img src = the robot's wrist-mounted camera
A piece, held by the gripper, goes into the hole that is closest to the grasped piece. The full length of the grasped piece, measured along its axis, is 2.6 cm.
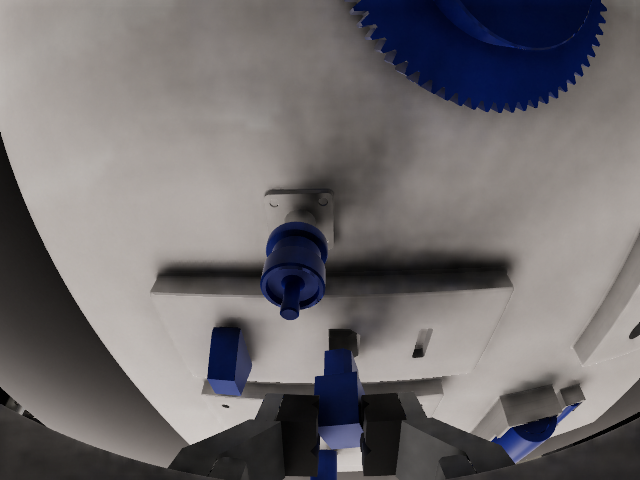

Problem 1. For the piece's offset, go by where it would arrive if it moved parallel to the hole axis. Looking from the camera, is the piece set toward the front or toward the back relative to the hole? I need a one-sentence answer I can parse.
It is set toward the back.
